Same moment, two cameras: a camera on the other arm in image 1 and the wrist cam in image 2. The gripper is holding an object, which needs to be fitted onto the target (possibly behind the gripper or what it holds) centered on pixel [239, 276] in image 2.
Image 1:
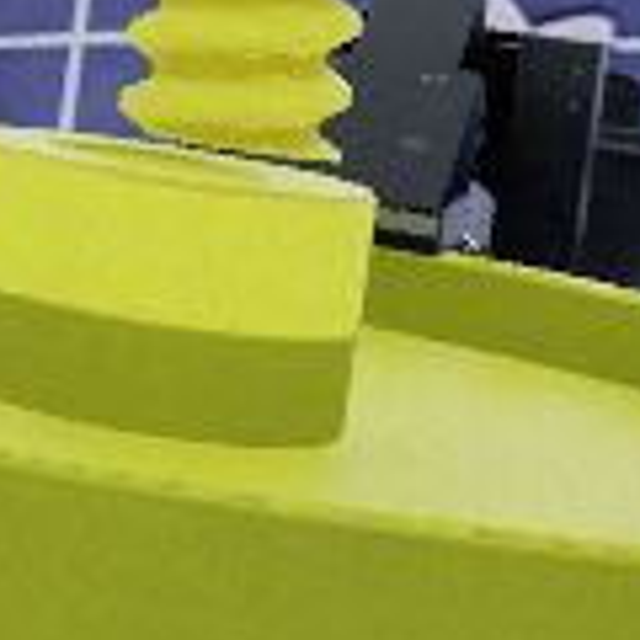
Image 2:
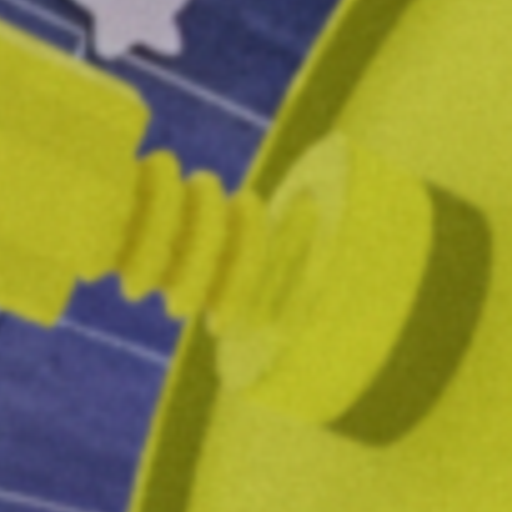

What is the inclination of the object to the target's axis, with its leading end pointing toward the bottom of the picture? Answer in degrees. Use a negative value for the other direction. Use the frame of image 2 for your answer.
1
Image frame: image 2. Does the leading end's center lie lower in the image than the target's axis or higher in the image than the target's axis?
Higher
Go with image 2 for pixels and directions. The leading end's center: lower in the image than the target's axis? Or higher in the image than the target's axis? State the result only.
Higher
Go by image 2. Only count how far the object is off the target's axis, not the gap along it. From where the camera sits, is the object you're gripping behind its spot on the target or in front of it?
In front
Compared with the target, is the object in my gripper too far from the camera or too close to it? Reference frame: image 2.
It's too close to the camera.
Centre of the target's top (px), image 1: (237, 144)
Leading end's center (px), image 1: (167, 159)
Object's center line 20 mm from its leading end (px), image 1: (139, 356)
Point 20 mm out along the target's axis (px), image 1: (212, 344)
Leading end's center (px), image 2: (278, 262)
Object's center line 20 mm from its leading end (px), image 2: (392, 313)
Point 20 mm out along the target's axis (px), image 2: (351, 326)
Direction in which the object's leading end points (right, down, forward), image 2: [-0.84, -0.34, -0.42]
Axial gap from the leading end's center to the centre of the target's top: 2.8 mm
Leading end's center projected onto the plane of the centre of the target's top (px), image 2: (261, 255)
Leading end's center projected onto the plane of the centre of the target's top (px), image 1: (171, 132)
